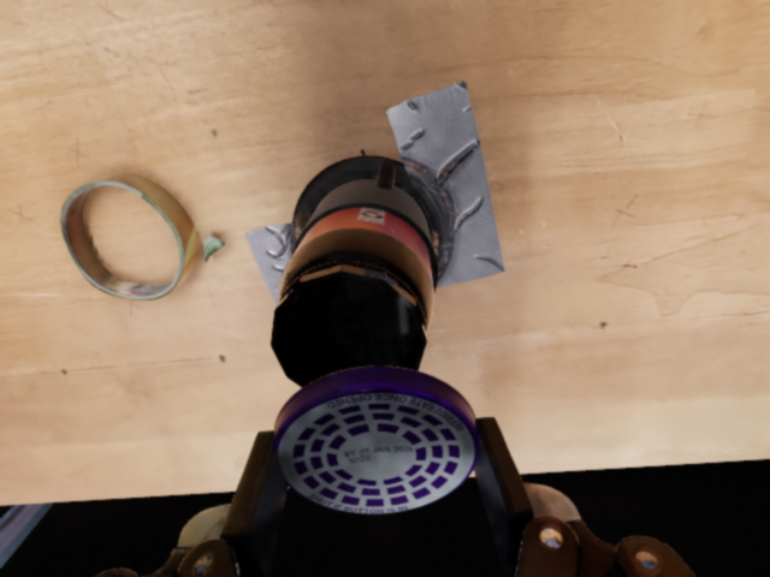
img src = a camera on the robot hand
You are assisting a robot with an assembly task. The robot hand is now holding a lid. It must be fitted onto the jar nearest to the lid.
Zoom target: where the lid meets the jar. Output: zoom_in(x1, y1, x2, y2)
zoom_in(200, 157, 620, 577)
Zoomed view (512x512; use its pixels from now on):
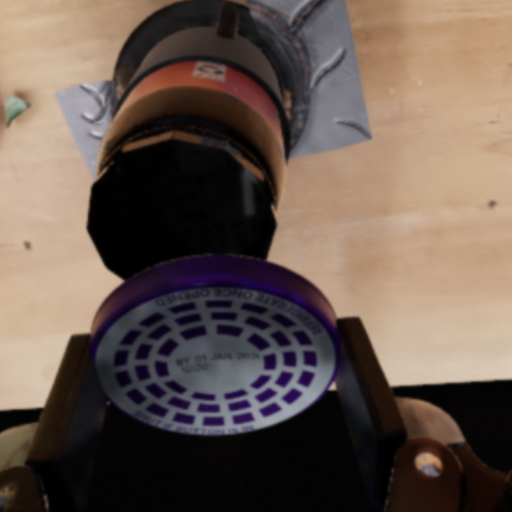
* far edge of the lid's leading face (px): (202, 410)
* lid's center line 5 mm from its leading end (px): (215, 358)
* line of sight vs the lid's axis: 53.7 deg
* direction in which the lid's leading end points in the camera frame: [-0.03, -0.56, 0.83]
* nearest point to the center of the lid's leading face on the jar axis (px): (167, 292)
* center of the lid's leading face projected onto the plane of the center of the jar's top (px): (220, 271)

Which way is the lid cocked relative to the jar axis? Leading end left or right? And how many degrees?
left, 4.9 deg

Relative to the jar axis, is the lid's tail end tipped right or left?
right

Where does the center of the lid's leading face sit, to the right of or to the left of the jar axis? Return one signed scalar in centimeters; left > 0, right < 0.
-1.5

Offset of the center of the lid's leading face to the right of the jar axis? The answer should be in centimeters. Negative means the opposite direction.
1.5

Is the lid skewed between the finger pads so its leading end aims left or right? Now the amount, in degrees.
right, 0.4 deg

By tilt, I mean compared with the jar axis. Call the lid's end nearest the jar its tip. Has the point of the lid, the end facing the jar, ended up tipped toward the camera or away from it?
Toward the camera

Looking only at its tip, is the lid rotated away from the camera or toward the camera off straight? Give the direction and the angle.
Toward the camera, 8.3°

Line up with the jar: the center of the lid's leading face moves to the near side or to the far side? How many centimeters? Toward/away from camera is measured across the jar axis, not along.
near side, 1.5 cm
